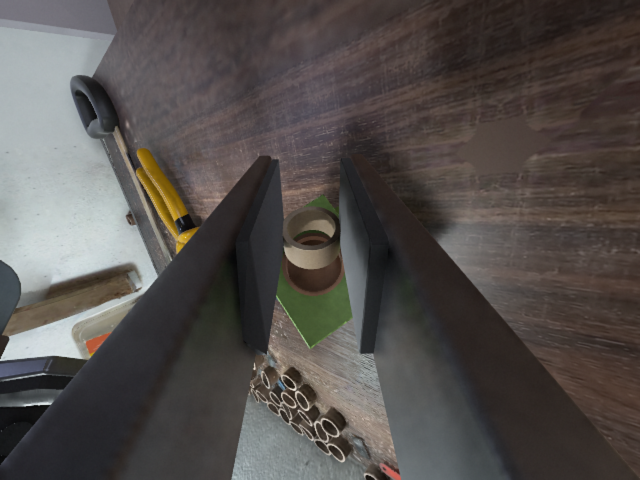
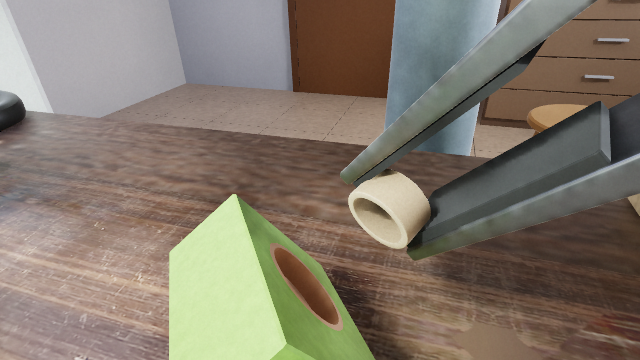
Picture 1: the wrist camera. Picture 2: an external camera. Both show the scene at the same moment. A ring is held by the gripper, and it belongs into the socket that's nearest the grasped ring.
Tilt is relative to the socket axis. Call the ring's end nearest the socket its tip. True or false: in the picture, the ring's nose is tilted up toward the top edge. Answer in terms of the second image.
False
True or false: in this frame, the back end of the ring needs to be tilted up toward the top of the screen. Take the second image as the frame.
False
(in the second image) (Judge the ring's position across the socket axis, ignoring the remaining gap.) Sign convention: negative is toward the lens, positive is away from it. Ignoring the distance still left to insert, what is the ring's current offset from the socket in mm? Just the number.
2
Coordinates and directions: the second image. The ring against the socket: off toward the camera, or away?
away
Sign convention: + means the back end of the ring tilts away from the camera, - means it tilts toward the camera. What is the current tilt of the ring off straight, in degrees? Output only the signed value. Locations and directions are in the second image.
+25
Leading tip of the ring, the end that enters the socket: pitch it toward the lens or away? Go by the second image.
Away
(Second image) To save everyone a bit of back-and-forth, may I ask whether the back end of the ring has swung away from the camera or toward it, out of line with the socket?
Away
